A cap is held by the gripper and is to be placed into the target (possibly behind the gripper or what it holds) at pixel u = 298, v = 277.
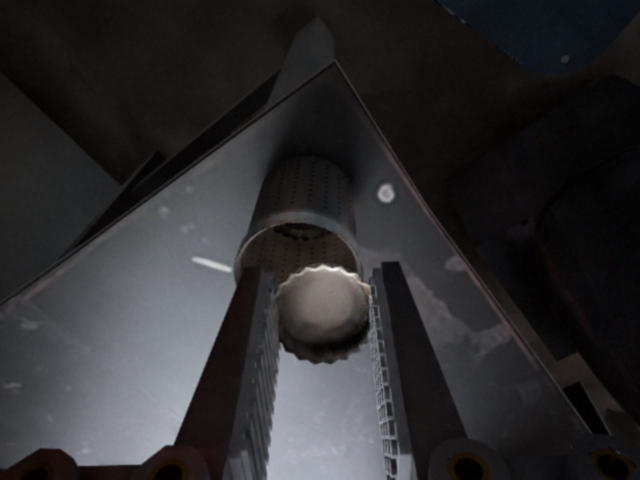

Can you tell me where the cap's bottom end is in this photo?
[323, 304]

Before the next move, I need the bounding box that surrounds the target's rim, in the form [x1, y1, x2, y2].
[235, 222, 360, 326]

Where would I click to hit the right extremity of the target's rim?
[361, 282]

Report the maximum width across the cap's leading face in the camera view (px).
95 px

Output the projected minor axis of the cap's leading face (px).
84 px

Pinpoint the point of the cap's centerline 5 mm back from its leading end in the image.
[323, 314]

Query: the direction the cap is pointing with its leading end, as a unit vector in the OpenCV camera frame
[0.02, -0.38, 0.93]

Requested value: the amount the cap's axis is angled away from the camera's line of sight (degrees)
29 deg

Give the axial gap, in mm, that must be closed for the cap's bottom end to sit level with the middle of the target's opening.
14 mm

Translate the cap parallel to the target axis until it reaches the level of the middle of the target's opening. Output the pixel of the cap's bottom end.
[324, 274]

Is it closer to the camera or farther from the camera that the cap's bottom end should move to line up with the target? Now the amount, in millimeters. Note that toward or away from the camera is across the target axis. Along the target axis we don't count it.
Farther, 2 mm

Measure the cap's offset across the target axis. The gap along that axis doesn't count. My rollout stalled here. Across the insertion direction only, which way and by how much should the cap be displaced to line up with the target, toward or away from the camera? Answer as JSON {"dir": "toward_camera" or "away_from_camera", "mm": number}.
{"dir": "away_from_camera", "mm": 2}

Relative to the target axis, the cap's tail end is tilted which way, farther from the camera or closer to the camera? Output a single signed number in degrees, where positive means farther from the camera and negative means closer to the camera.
-8
